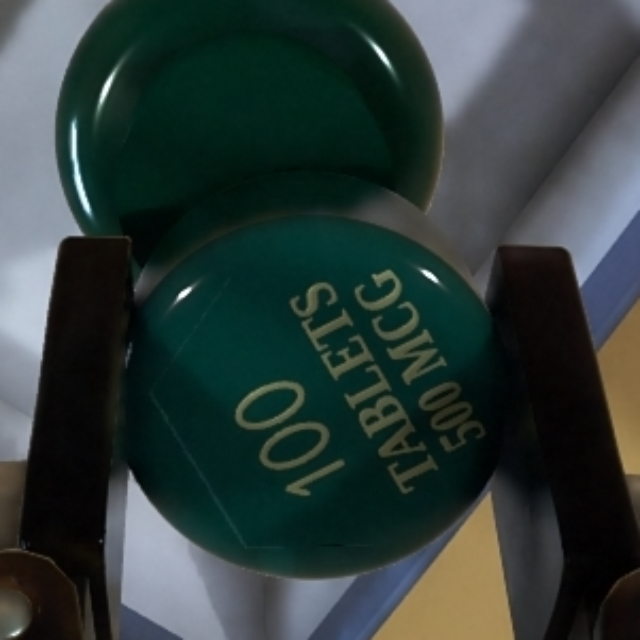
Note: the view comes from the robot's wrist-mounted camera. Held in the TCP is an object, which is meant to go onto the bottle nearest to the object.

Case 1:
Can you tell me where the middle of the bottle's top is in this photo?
[254, 192]

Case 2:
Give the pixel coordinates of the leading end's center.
[303, 337]

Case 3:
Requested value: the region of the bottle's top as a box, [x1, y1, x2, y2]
[114, 55, 394, 326]

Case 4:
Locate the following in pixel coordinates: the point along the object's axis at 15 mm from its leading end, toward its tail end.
[311, 399]

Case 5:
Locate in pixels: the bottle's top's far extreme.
[274, 325]

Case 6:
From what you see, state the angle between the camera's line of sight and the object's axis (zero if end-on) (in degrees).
24°

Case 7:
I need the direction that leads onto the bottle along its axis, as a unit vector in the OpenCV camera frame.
[0.02, -0.19, 0.98]

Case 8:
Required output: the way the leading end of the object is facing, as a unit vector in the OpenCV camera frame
[0.04, -0.24, 0.97]

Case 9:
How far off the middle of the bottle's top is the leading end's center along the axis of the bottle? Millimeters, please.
1.3 mm

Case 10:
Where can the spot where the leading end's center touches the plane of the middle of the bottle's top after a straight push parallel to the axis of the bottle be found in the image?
[303, 333]

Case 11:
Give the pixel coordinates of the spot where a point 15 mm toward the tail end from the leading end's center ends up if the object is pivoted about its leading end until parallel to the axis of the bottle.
[313, 392]

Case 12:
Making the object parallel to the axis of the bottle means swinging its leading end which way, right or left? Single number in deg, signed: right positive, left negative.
-1

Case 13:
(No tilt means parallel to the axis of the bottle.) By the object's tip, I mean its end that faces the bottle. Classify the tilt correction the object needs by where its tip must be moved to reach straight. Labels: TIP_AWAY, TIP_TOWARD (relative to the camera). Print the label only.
TIP_AWAY

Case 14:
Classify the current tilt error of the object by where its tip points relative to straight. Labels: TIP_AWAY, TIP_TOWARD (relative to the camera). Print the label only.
TIP_TOWARD

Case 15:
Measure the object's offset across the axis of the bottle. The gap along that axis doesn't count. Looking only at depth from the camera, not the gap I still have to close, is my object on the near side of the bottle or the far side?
It's on the far side.

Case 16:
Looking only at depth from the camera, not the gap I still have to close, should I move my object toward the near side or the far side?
Toward the near side.
